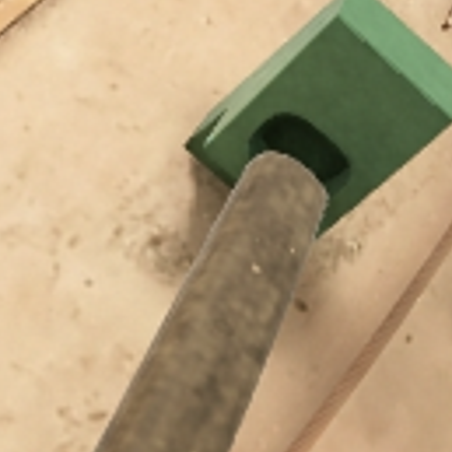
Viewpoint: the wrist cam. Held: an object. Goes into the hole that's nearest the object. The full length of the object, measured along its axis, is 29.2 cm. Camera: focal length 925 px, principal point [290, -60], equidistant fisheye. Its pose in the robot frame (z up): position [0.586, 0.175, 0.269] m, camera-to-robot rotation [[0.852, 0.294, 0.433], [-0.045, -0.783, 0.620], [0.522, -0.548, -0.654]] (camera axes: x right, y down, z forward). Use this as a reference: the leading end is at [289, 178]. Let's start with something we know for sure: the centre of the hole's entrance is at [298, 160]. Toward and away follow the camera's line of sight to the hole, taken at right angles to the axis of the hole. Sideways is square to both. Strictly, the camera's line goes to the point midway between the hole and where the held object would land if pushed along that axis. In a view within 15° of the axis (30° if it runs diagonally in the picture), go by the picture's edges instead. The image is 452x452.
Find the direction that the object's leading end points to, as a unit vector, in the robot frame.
[0.48, 0.86, -0.17]
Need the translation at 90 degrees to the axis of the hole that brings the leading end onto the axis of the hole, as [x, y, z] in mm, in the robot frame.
[0.2, 0.0, 0.4]
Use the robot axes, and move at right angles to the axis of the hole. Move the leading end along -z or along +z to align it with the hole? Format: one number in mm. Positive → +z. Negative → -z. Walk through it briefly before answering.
Move right ≈ 0.3 mm, along [0.85, -0.41, 0.33]
Move to the far side ≈ -0.3 mm, along [0.12, -0.46, -0.88]
z: 0.3 × 0.33 + -0.3 × -0.88 = 0.4 mm
Answer: 0.4
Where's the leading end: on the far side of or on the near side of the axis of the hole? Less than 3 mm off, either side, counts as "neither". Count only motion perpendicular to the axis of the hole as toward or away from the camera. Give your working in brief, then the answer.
Leading end at [289, 178], hole at [298, 160]
Gap along the axis ≈ 10.2 mm
Pushed straight in, it lands at [297, 160]
Its miss has a component of 0.9 px to the far side
Scale that way ≈ 2.9 px/mm
Offset = 0.9 / 2.9 = 0.3 mm
Answer: neither
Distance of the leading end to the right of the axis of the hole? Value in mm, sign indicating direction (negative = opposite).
-0.3
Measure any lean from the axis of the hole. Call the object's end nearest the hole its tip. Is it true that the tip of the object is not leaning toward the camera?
No
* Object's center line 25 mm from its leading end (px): [262, 238]
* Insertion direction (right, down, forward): [0.22, -0.28, 0.93]
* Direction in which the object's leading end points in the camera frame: [0.28, -0.44, 0.86]
